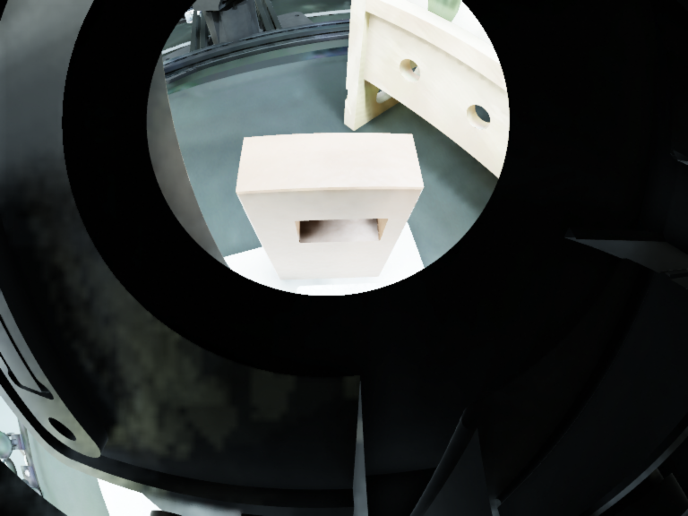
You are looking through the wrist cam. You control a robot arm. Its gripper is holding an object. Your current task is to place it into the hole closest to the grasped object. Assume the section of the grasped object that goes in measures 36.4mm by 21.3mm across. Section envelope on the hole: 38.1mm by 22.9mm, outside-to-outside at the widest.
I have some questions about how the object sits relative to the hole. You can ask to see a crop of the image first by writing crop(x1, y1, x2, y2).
crop(240, 170, 440, 370)
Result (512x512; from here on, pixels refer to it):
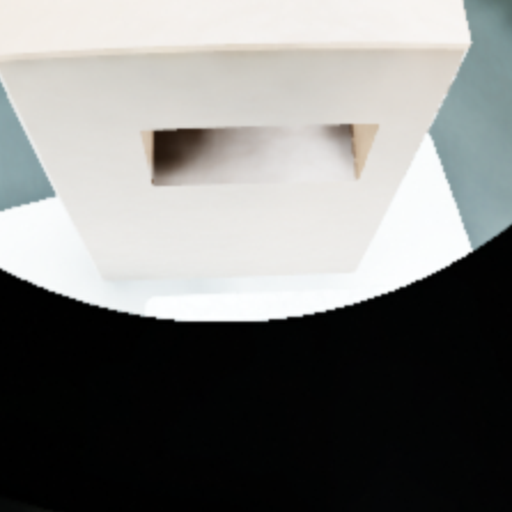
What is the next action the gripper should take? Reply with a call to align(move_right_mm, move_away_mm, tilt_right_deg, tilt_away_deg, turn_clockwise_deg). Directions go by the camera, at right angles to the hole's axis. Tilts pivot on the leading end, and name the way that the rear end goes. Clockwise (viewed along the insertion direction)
align(-0.4, 3.4, -1, 8, 1)
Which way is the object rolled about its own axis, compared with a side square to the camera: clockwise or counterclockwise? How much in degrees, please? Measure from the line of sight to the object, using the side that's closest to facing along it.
clockwise, 2 degrees
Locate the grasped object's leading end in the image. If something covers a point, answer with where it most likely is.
[269, 317]
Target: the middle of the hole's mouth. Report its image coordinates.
[258, 156]
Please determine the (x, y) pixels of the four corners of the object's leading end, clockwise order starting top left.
[144, 295], [396, 283], [376, 334], [160, 345]
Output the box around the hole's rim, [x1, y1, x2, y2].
[140, 123, 380, 186]
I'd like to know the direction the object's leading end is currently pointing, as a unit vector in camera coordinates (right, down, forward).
[-0.06, -0.88, 0.47]
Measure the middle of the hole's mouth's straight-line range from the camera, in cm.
13.6 cm
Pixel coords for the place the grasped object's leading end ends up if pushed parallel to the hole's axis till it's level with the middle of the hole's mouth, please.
[260, 148]
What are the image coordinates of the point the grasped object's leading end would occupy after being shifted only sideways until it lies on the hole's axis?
[267, 322]
